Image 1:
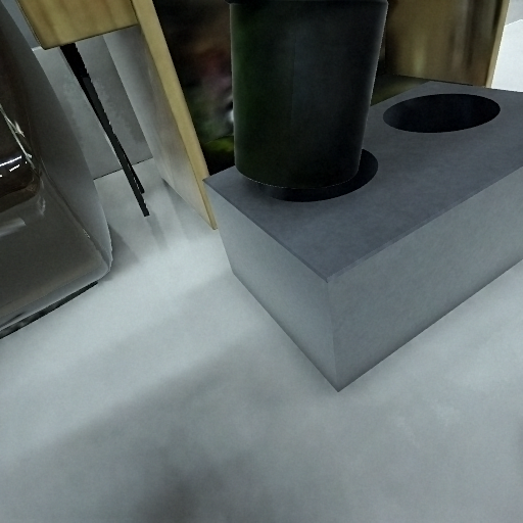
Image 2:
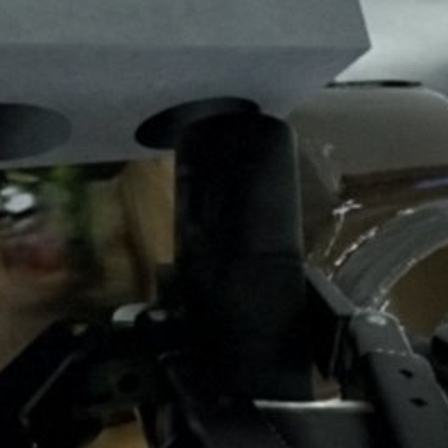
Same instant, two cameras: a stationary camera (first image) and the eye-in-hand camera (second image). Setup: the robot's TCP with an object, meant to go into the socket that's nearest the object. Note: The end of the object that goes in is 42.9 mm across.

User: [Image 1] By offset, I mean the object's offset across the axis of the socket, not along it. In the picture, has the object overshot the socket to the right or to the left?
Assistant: It has overshot to the left.
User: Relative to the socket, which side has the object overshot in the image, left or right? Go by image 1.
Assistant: Left
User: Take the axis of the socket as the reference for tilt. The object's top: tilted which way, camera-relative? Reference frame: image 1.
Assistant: Away from the camera.
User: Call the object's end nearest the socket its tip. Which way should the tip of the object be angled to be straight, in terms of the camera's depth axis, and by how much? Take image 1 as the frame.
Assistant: Away from the camera, 5°
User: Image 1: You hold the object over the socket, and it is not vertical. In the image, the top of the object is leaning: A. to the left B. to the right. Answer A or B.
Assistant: B
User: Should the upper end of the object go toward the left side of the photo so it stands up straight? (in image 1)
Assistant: Yes
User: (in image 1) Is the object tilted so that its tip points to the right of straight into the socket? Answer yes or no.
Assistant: no
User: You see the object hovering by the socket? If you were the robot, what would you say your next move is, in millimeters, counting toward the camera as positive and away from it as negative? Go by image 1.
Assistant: -9.8 mm
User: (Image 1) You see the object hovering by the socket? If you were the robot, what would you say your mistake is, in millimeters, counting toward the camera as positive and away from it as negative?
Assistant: +9.8 mm
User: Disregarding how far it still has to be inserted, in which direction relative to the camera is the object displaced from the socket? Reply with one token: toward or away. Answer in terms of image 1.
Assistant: toward
